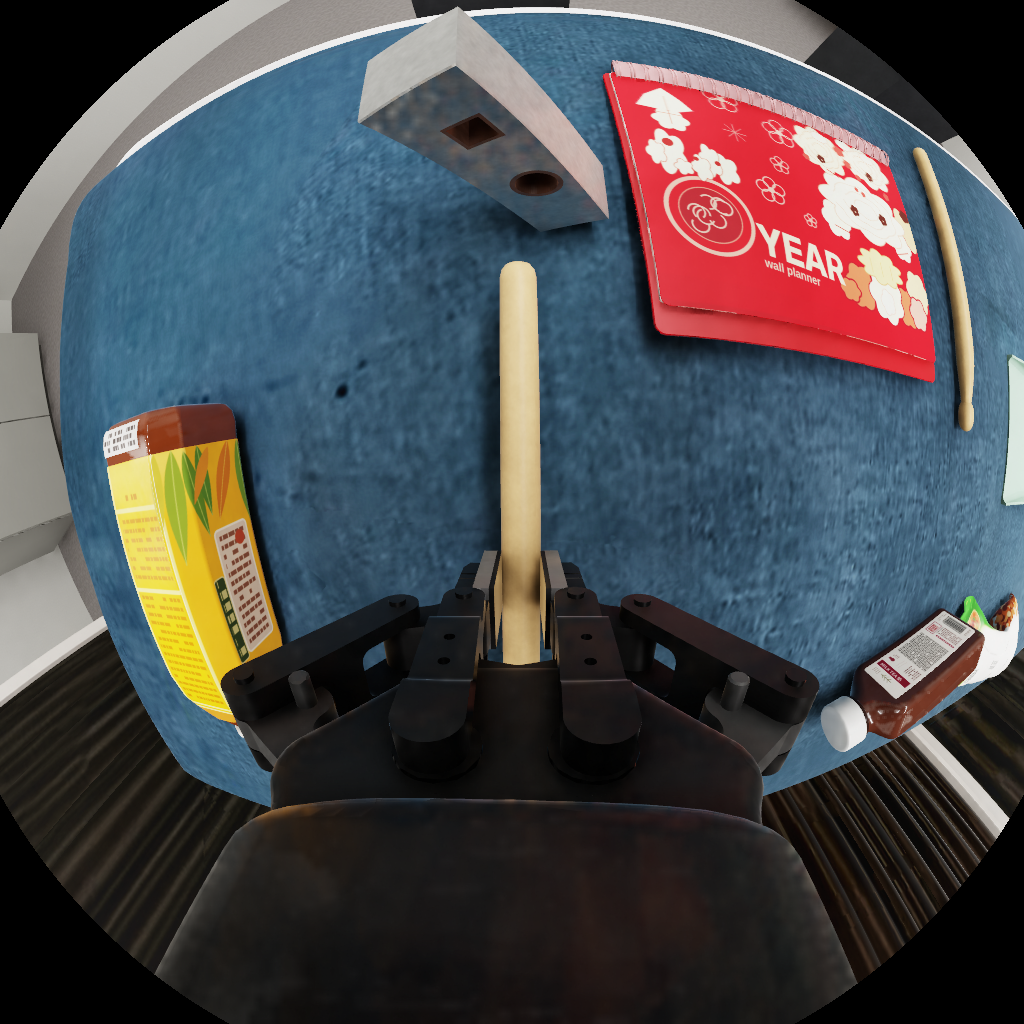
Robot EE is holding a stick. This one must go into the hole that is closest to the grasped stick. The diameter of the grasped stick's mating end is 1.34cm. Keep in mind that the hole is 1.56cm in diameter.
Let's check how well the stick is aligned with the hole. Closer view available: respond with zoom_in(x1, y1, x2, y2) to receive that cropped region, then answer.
zoom_in(380, 130, 710, 460)
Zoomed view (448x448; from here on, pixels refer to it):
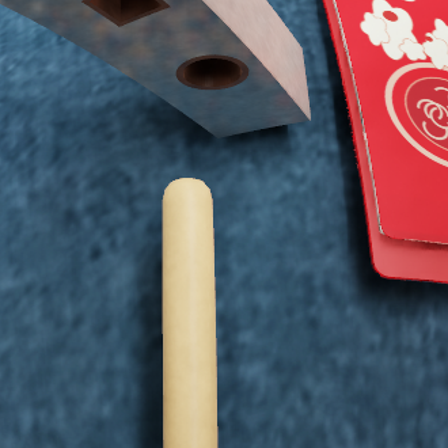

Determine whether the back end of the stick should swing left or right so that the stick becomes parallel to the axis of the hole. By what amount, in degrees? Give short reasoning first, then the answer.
Leading end at (187, 180)
50 mm back along its center line: (189, 360)
If it were straight, that would be at (194, 359)
The difference has a component of 4.8 px left
At about 3.84 px/mm, that's 4.8 / 3.84 = 1.2 mm
Its back end leans asin(1.2 / 50) = 1° that way, so its leading end points right
Answer: Right, 1°

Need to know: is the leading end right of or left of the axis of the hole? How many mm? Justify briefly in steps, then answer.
Leading end at (187, 180), hole at (212, 73)
Gap along the axis ≈ 30.1 mm
Pushed straight in, it lands at (182, 88)
Its miss has a component of 30.8 px left
Scale that way ≈ 3.7 px/mm
Offset = 30.8 / 3.7 = 8.3 mm
Answer: Left, 8.3 mm

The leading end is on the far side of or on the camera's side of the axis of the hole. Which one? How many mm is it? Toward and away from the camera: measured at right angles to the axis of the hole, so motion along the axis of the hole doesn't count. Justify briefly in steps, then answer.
Leading end at (187, 180), hole at (212, 73)
Gap along the axis ≈ 30.1 mm
Pushed straight in, it lands at (182, 88)
Its miss has a component of 14.3 px away from the camera
Scale that way ≈ 1.74 px/mm
Offset = 14.3 / 1.74 = 8.2 mm
Answer: Far side, 8.2 mm
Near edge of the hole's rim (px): (212, 58)
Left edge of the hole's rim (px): (182, 74)
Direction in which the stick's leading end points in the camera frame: [-0.01, -0.97, -0.24]
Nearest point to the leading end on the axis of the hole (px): (218, 168)
